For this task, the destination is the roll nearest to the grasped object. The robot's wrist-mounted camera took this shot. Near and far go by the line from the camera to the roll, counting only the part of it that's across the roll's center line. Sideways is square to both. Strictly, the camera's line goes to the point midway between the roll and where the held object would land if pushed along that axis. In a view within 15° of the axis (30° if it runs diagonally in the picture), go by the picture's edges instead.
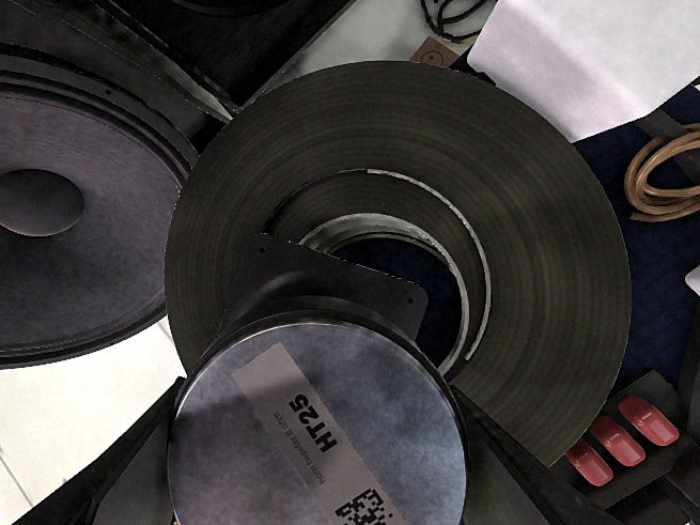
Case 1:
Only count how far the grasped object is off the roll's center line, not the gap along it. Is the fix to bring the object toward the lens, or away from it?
Toward the lens, 34.4 mm.
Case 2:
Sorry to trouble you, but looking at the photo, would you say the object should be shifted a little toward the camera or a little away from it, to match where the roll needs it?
toward
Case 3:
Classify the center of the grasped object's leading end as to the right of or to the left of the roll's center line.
left
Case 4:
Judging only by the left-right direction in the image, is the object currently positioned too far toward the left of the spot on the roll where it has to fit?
Yes
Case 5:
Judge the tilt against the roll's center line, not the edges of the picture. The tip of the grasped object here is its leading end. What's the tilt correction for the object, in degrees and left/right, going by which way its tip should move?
10.5° right
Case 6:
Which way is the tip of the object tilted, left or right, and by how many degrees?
Left, 10.5 degrees
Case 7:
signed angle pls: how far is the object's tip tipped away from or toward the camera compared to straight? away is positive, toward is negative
+4.7°
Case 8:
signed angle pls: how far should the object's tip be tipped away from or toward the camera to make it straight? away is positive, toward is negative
-4.7°
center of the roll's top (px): (360, 287)
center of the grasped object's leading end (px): (311, 345)
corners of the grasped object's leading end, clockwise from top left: (252, 228), (430, 288), (370, 463), (196, 401)
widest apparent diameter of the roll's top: 475 px
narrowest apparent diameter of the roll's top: 446 px
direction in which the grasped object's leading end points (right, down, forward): [0.05, -0.01, 1.00]
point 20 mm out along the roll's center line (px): (358, 295)
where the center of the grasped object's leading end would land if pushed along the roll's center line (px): (316, 336)
